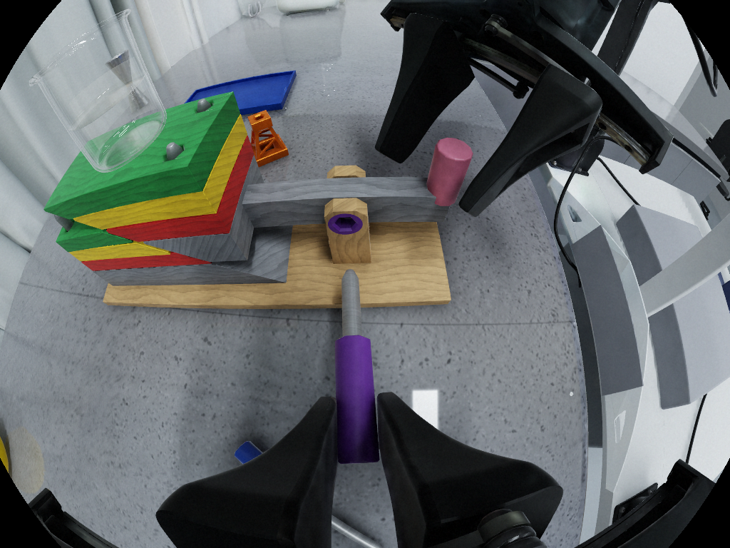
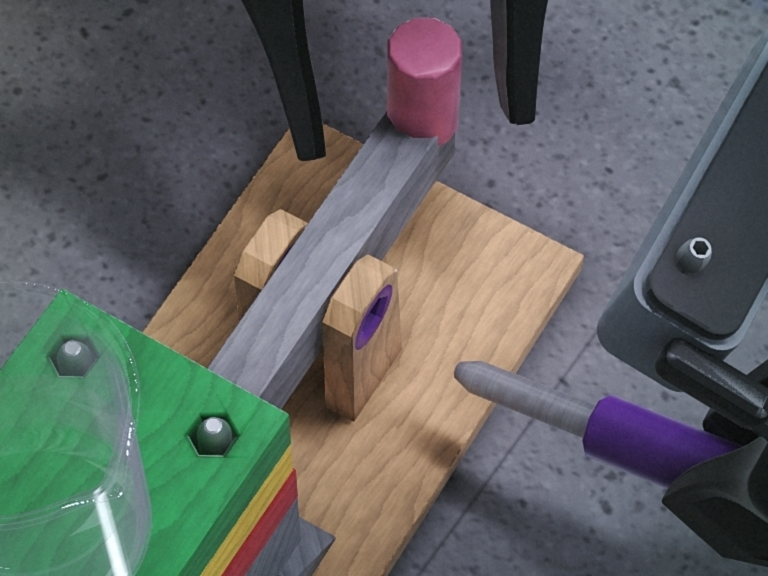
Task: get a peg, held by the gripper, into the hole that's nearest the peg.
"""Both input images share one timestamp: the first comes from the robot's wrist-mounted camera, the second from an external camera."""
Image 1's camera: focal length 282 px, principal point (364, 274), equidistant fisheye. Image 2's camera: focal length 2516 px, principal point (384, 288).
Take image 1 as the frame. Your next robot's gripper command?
Swing the peg's rear end 11 deg further from the camera, pivoting on its leading end. Move the peg 2.2 mm to the left and 8.1 mm nearer to the camera. Then slide it straight in.
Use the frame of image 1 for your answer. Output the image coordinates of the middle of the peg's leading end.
(349, 271)
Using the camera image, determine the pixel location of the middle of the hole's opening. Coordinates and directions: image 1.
(345, 224)
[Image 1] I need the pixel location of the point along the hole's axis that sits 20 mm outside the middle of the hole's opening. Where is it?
(345, 259)
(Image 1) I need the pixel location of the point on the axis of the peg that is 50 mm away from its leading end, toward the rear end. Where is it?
(354, 374)
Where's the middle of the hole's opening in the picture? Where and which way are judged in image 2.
(372, 316)
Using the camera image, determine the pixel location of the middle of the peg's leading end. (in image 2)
(457, 369)
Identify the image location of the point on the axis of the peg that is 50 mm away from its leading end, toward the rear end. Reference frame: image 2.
(651, 446)
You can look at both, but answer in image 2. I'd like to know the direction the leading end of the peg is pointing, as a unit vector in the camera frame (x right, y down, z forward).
[-0.86, -0.33, 0.39]
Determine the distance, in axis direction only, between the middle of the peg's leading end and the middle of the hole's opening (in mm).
21.7 mm
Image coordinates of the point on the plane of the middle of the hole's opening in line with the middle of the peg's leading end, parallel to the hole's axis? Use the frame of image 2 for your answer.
(376, 326)
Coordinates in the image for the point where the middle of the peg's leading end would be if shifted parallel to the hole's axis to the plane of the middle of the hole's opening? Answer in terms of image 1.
(349, 233)
